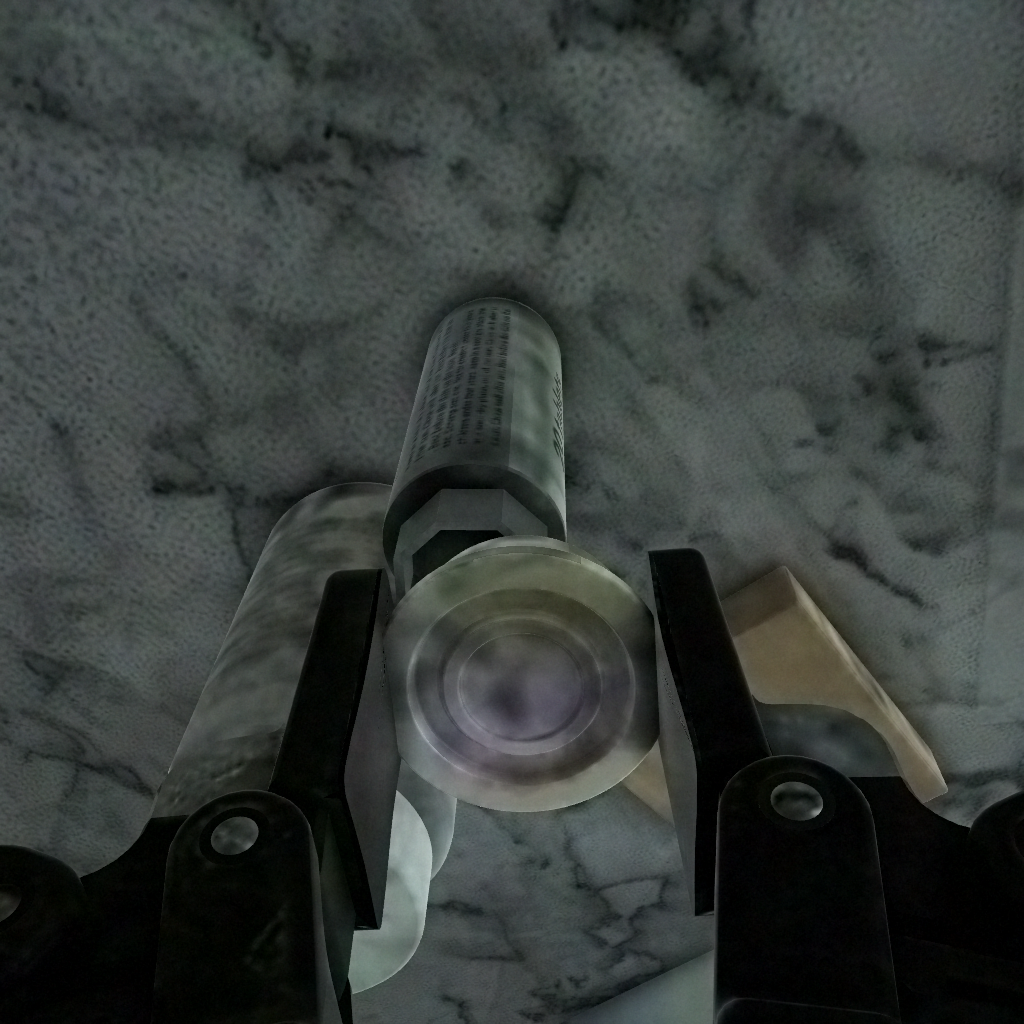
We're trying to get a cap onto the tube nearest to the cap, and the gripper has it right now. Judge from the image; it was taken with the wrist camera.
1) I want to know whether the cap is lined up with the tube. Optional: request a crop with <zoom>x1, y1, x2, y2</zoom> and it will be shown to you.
<zoom>280, 340, 690, 750</zoom>
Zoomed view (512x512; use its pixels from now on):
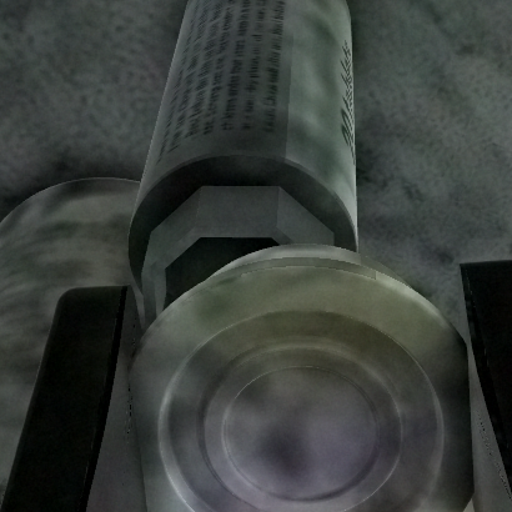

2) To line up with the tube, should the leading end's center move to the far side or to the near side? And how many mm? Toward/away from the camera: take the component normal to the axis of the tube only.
5.2 mm to the far side

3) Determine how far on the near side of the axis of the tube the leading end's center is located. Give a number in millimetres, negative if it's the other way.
+5.2

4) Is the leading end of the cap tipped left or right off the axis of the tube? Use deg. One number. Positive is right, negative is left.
+1.0

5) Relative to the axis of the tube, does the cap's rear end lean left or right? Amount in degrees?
1.0° left

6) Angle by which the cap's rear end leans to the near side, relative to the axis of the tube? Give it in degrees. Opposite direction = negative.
+8.4

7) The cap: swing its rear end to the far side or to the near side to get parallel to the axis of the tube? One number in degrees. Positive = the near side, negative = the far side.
-8.4
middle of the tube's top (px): [238, 307]
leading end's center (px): [305, 370]
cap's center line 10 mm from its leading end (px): [302, 421]
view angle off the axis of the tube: 35.3°
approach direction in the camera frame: [0.03, -0.51, 0.86]
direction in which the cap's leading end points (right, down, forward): [0.04, -0.38, 0.92]
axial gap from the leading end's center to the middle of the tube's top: 17.6 mm
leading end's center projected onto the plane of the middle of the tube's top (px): [308, 274]
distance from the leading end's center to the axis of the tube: 9.3 mm
